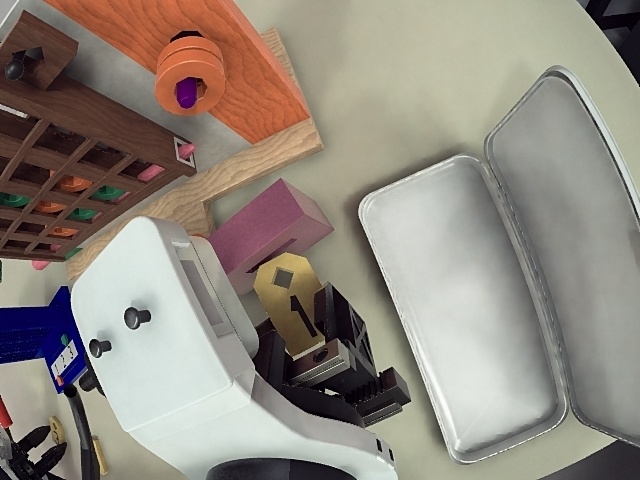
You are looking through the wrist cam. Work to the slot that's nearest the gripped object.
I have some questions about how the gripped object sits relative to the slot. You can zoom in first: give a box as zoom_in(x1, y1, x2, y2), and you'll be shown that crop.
zoom_in(220, 230, 370, 380)
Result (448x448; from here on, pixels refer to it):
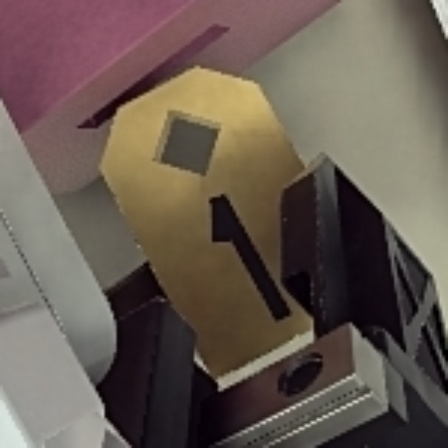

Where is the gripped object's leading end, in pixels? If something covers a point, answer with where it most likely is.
x=159, y=90

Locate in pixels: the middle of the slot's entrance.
x=152, y=78

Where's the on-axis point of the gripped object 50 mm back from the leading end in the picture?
x=278, y=307

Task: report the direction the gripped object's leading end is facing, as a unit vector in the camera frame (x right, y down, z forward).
[-0.49, -0.84, 0.25]

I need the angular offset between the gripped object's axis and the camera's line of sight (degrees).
75°

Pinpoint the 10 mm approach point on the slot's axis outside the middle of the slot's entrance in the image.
x=176, y=119

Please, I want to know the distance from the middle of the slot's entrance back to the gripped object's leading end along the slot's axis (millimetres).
2.9 mm

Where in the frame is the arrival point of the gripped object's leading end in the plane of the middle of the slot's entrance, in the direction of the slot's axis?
x=152, y=78

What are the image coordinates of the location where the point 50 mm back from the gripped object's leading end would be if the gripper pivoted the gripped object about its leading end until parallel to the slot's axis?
x=289, y=300

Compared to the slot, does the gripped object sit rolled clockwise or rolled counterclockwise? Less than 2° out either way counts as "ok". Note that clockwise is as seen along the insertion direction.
Clockwise

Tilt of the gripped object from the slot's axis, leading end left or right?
Right

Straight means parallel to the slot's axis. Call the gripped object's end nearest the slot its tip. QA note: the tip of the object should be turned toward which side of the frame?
Left

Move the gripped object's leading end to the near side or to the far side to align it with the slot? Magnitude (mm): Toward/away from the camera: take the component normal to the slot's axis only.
Unclear from this view: probably between 8.0 mm to the near side and 2.0 mm to the far side. A closer look or another angle would help.

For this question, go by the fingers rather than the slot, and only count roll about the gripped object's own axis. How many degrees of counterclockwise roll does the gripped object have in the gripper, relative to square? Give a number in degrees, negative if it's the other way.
-20
